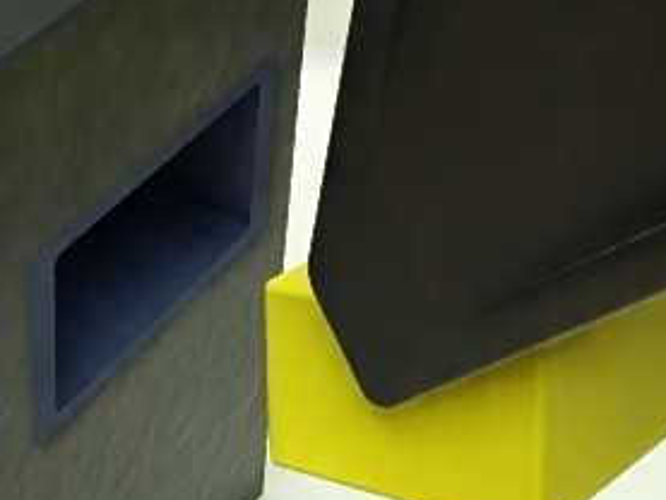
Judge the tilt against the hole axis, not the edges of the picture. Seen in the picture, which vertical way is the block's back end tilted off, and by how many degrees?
Up, 8°
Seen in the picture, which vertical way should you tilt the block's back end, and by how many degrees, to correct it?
Down, 8°
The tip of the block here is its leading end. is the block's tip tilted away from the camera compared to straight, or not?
yes
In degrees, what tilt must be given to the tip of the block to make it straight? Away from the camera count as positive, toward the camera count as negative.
-14°
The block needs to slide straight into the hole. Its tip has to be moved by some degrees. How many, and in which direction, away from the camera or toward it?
14 degrees, toward the camera.
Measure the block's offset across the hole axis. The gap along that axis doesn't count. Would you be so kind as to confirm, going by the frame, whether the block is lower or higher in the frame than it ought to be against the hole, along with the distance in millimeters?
Higher, 1.1 mm
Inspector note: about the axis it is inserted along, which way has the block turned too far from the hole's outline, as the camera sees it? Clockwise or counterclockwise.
clockwise
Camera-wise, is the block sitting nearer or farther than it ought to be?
farther
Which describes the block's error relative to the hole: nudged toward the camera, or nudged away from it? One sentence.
It's nudged away from the camera.
